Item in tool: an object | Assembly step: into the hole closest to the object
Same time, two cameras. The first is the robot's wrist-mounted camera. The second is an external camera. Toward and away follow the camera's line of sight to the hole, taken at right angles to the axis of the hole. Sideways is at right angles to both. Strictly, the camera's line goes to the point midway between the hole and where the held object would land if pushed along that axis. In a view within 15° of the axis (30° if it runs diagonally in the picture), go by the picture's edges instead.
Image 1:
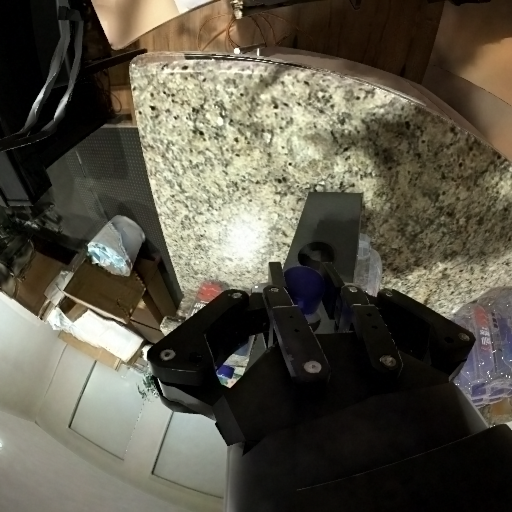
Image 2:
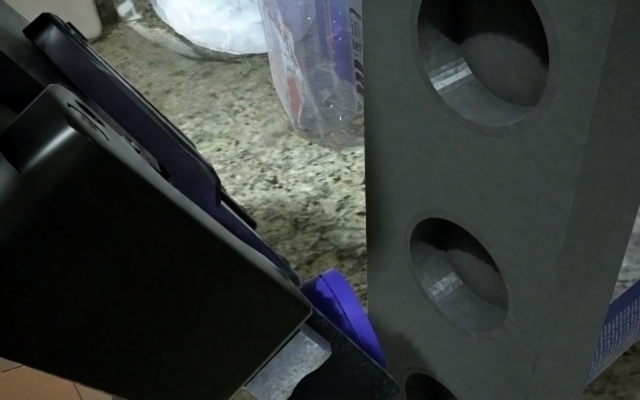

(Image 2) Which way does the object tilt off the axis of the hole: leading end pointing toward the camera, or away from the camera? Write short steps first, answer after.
If it were straight, the object would be seen about 65° from end-on
It's seen about 82° from end-on
Its tail end leans 82 - 65 = 17° away from the camera, so its leading end points toward the camera
So: Toward
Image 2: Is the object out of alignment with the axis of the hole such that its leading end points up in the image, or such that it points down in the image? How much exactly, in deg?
7° down
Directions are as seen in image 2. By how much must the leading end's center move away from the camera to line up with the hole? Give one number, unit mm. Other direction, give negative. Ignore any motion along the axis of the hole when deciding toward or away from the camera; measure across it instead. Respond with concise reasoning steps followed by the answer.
Image 2: leading end at (358, 320), hole at (455, 275)
Image 1: leading end at (298, 300), hole at (298, 318)
Let g be the gap along the axis, d the offset away from image 2's camera, and s the offset downward in image 2
s ≈ -4.5 mm
In image 2 it looks 26.1 mm out along the axis: 0.82 g + 0.57 d + 0.01 s = 26.1
In image 1 it looks 2.9 mm across the axis (right is positive): 0.89 d - 0.46 s = 2.9
Solving: g = 31.2 mm, d = 0.9 mm
So: -0.9
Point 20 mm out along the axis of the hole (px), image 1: (295, 305)
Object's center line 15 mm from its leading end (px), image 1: (302, 285)
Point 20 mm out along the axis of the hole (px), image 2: (402, 312)
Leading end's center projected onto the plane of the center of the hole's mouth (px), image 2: (444, 263)
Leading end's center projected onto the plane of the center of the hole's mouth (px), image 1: (303, 321)
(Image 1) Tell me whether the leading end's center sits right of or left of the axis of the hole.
Right
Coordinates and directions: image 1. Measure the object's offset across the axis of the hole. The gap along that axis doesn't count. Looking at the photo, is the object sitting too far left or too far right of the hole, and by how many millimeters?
Too far right, 3.0 mm
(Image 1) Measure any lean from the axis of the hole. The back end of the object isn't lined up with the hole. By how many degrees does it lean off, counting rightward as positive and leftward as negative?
+18°
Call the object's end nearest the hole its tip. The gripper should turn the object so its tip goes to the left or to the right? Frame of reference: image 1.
So the tip goes to the right.
